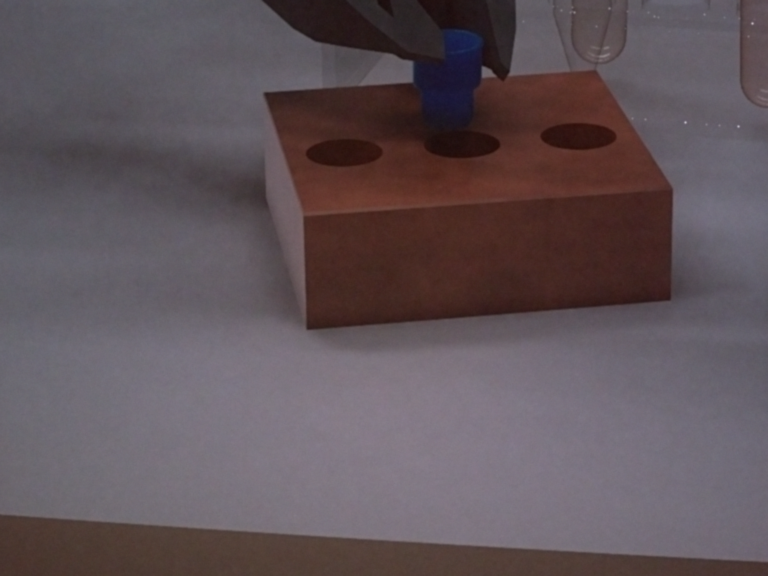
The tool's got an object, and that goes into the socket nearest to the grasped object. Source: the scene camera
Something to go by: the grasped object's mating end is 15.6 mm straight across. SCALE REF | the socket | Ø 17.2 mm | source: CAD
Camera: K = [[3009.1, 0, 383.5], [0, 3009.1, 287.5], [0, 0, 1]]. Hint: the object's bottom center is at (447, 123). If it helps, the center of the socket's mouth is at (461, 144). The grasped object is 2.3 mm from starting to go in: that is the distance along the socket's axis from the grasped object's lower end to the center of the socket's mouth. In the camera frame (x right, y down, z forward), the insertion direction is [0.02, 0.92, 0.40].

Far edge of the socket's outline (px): (461, 130)
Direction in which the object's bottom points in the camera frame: [0.02, 0.91, 0.41]
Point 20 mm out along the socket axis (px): (461, 60)
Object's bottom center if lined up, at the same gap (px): (461, 134)
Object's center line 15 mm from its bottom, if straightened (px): (446, 60)
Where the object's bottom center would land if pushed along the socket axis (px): (447, 132)
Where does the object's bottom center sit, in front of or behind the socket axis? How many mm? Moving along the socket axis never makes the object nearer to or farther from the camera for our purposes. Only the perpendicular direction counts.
Behind, 7.7 mm
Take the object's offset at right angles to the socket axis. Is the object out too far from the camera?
Yes
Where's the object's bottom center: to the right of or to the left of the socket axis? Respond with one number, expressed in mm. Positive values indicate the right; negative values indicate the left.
-3.2
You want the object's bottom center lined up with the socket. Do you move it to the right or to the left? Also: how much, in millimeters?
Right, 3.2 mm
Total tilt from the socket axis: 1 deg
